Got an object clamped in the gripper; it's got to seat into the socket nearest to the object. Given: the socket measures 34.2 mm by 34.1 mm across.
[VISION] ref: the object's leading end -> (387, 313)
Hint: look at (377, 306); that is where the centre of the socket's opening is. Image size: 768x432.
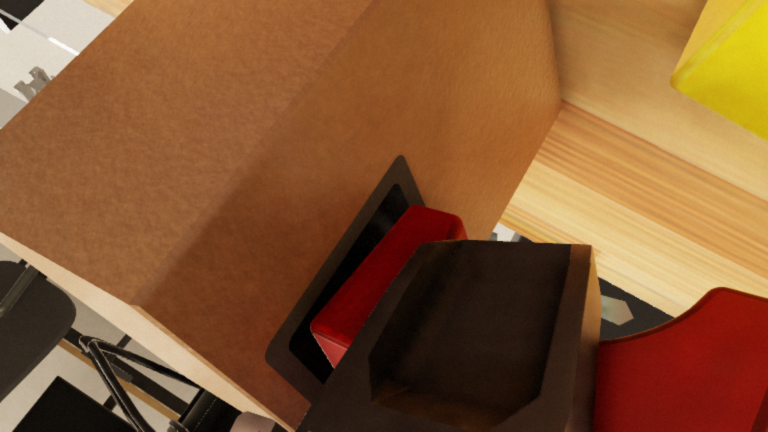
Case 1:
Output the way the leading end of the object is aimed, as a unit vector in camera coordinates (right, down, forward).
[-0.76, -0.23, 0.61]
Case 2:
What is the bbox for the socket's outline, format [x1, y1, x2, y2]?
[285, 179, 442, 421]
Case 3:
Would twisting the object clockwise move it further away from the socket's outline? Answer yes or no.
Yes
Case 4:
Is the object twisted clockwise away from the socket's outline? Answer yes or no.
Yes
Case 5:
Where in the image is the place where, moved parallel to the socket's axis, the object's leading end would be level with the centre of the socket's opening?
(375, 308)
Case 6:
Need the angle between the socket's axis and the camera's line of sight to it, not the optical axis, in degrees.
60 deg
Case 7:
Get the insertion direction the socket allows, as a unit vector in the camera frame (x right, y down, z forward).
[-0.81, -0.26, 0.53]
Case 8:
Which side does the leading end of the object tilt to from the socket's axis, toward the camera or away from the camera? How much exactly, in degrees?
away, 6 deg
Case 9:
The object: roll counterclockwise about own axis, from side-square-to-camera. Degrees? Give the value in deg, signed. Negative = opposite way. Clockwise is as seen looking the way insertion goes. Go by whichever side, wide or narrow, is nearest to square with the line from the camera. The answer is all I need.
-26
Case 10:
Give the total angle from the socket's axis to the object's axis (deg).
6 deg
